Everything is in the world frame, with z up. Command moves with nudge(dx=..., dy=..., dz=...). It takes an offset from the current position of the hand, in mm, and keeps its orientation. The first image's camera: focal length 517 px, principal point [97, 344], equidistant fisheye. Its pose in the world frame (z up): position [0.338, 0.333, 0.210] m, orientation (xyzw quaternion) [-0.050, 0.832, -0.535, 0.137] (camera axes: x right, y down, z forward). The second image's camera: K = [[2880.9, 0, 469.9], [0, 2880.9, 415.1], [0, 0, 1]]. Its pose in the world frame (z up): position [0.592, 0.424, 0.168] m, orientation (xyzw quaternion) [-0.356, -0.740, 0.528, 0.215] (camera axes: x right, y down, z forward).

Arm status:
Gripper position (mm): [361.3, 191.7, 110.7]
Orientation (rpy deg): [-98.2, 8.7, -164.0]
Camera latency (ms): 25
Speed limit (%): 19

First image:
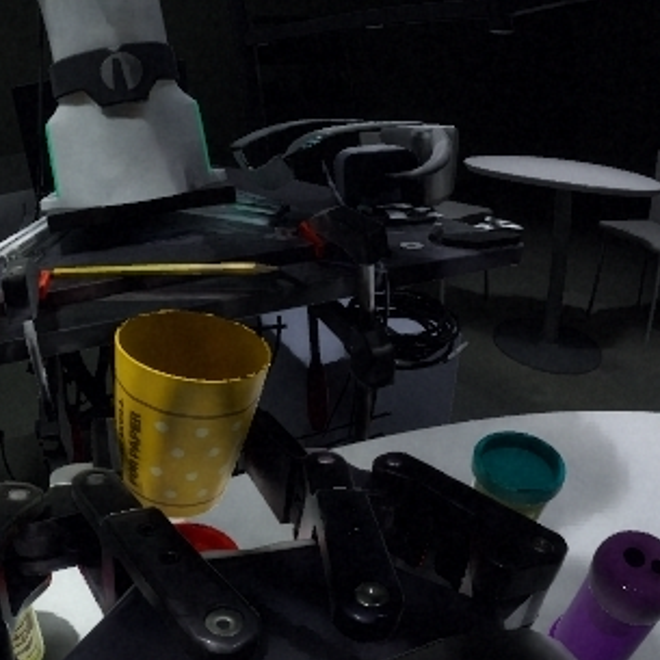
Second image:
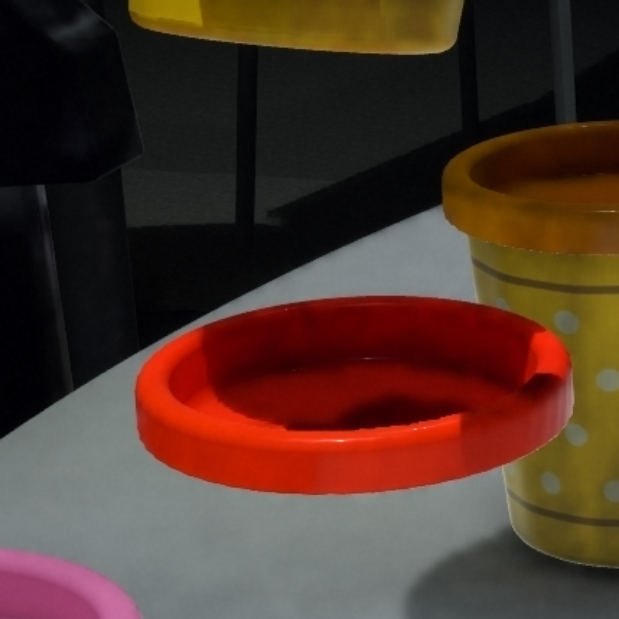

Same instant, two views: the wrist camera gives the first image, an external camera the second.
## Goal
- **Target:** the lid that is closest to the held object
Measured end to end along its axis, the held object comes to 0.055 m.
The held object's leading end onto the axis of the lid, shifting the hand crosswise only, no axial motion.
nudge(dx=0.2, dy=6.1, dz=0.0)
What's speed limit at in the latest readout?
19%
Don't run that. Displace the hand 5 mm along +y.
nudge(dx=0.0, dy=5.0, dz=0.0)
